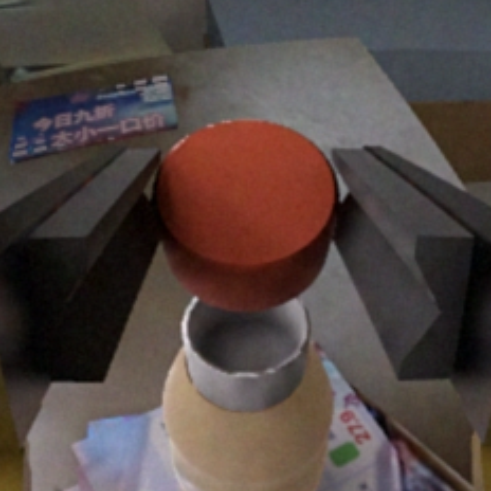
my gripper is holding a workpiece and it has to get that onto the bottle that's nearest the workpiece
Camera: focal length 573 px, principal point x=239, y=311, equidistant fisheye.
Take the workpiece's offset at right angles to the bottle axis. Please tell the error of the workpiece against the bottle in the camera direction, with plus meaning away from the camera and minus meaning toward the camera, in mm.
+2.5 mm
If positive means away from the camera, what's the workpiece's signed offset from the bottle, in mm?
+2.5 mm
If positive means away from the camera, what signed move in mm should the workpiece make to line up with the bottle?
-2.5 mm
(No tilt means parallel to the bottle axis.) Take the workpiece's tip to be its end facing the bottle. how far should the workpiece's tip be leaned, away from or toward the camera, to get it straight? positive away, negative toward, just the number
-15°
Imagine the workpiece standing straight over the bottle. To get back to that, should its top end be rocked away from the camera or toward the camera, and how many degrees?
Away from the camera, 15 degrees.
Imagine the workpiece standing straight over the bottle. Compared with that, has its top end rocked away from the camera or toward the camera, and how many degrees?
Toward the camera, 15 degrees.
